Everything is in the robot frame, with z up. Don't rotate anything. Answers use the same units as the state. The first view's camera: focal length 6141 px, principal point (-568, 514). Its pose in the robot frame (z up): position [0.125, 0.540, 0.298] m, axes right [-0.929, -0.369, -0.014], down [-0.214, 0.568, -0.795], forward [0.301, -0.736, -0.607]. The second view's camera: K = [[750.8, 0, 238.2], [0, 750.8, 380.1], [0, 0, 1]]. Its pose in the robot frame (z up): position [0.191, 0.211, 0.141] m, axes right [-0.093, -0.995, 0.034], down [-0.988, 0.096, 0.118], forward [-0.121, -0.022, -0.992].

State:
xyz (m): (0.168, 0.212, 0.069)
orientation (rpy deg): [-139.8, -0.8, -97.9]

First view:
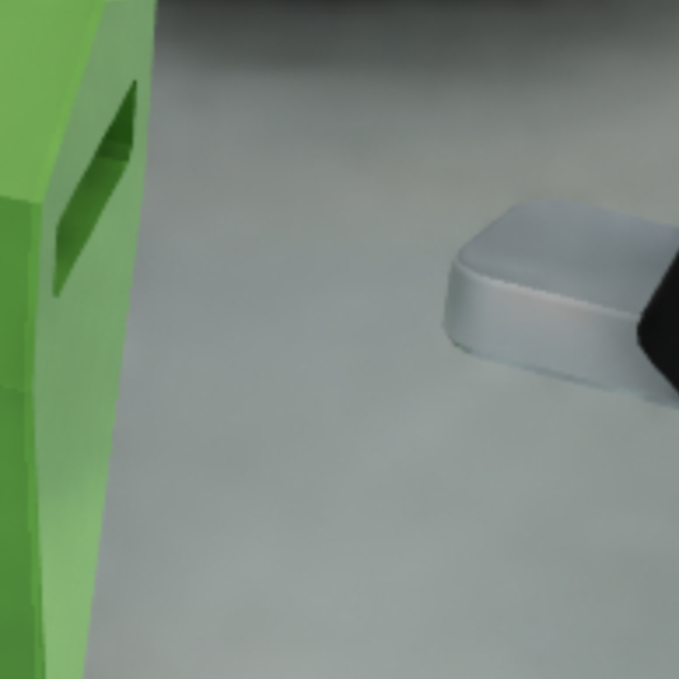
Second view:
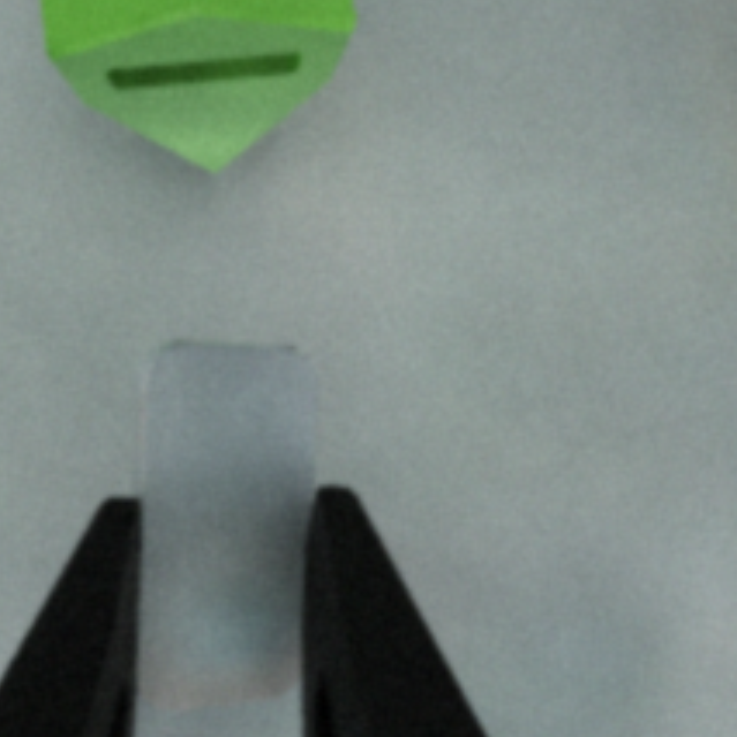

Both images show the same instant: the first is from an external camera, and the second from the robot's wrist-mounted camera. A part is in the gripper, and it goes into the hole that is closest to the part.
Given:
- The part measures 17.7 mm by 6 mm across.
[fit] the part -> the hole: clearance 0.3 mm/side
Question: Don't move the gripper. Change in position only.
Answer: (0.000, 0.000, 0.000)
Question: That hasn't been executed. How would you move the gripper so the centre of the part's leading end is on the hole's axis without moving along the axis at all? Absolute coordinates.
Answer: (0.168, 0.212, 0.069)
